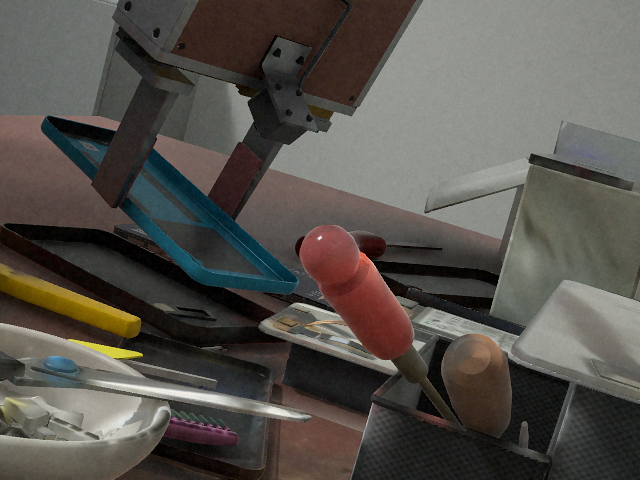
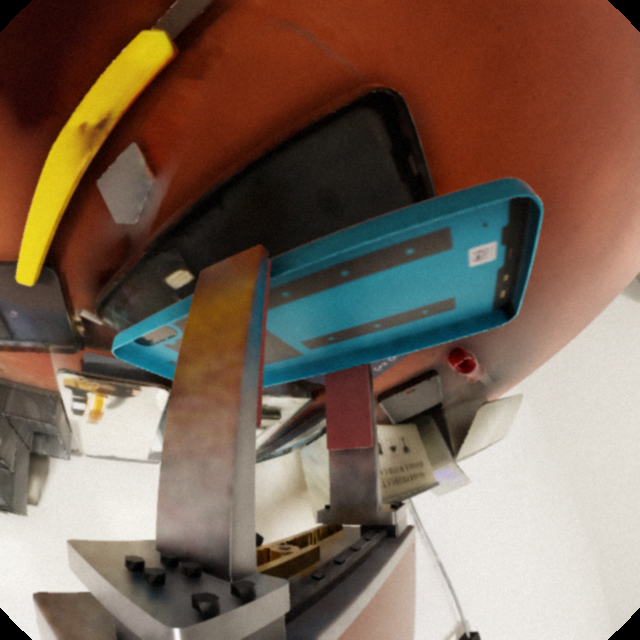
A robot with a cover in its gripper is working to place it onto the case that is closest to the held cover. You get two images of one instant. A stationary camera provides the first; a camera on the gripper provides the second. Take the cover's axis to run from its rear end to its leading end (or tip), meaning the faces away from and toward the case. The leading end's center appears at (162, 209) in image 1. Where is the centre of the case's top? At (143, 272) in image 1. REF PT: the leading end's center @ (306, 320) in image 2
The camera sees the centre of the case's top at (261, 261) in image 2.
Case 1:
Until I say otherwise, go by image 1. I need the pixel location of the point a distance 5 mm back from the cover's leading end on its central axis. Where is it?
(166, 201)

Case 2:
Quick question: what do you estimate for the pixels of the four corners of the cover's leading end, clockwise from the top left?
(34, 126), (134, 148), (297, 297), (197, 286)

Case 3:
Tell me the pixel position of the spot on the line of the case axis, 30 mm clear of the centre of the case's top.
(156, 219)

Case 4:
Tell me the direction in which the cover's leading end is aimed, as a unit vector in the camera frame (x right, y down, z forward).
[-0.47, 0.84, 0.27]

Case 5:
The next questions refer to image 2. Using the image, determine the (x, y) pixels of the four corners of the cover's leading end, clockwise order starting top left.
(109, 335), (528, 167), (508, 304), (218, 382)

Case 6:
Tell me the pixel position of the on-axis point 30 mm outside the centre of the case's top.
(272, 311)

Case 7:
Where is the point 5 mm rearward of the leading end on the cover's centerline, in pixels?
(307, 332)

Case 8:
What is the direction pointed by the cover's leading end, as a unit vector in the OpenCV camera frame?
[-0.08, -0.87, 0.49]

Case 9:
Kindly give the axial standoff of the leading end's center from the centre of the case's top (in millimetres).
33.8

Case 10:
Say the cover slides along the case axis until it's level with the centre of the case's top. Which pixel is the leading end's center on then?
(288, 265)

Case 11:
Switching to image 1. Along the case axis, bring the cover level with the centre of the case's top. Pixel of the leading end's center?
(147, 268)

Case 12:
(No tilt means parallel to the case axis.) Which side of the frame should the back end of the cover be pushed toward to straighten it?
Left

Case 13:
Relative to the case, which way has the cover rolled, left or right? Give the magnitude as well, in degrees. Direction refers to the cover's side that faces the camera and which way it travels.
1° left

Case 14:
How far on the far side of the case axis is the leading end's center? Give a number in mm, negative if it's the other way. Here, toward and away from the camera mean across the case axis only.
12.7

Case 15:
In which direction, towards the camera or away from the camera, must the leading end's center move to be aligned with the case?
towards

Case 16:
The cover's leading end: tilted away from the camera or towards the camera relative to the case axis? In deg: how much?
8° away
